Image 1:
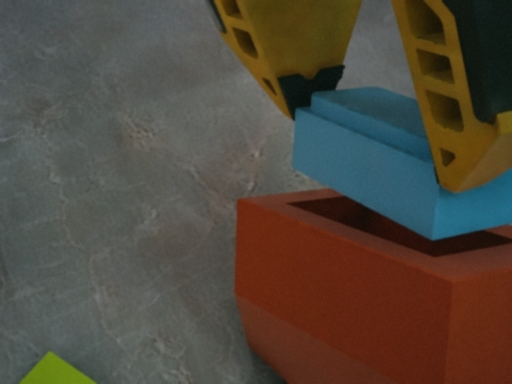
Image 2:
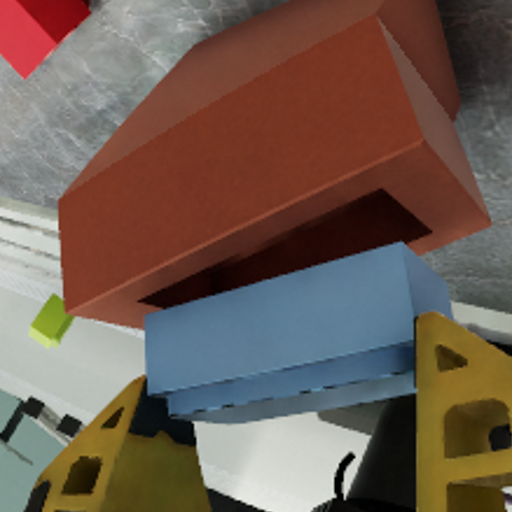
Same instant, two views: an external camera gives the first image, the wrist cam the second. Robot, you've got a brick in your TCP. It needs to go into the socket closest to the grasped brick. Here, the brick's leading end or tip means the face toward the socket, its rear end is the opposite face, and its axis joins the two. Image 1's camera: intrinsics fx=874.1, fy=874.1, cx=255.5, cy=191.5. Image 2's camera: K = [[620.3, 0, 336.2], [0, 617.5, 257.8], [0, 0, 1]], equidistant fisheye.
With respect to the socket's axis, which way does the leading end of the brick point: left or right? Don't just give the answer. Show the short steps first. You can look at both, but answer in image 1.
Leading end at (397, 193)
20 mm back along its center line: (405, 126)
If it were straight, that would be at (402, 124)
The difference has a component of 2.6 px right
At about 3.58 px/mm, that's 2.6 / 3.58 = 0.7 mm
Its rear end leans asin(0.7 / 20) = 2° that way, so its leading end points left
Final answer: left
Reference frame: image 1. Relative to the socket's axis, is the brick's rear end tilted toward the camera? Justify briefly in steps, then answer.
Leading end at (397, 193)
20 mm back along its center line: (405, 126)
If it were straight, that would be at (402, 124)
The difference has a component of 1.1 px toward the camera
At about 0.48 px/mm, that's 1.1 / 0.48 = 2.3 mm
Its rear end leans asin(2.3 / 20) = 7° that way, so its leading end points away from the camera
Final answer: yes
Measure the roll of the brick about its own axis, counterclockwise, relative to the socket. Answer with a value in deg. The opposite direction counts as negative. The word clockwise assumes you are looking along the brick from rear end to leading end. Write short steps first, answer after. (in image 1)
Across its leading end, its midline runs from (354, 200) to (438, 185)
Matched to the socket, that would run from (355, 201) to (436, 185)
So it's rolled about 2° clockwise
Final answer: -2
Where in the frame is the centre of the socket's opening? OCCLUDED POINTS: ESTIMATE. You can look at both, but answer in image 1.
(394, 221)
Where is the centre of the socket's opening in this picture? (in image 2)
(284, 267)
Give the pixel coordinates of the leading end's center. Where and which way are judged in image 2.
(294, 299)
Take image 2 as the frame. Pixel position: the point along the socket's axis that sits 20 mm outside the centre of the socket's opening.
(303, 348)
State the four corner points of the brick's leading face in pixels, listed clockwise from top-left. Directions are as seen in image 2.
(143, 314), (402, 240), (447, 282), (221, 339)
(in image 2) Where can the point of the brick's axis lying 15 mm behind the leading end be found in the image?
(301, 363)
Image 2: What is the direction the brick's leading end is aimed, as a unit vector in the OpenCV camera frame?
[-0.12, -0.92, 0.37]
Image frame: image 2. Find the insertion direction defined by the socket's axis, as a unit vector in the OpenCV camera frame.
[-0.24, -0.90, 0.36]
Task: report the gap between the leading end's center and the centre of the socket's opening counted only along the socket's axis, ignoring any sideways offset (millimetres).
8.2
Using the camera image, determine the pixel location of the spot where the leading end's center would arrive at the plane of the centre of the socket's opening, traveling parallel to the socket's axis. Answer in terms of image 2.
(287, 267)
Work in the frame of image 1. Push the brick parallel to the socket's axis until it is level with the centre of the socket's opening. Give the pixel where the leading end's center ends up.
(395, 220)
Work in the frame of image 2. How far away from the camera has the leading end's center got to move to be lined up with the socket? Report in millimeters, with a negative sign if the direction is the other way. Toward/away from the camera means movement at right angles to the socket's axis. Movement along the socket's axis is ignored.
-0.3
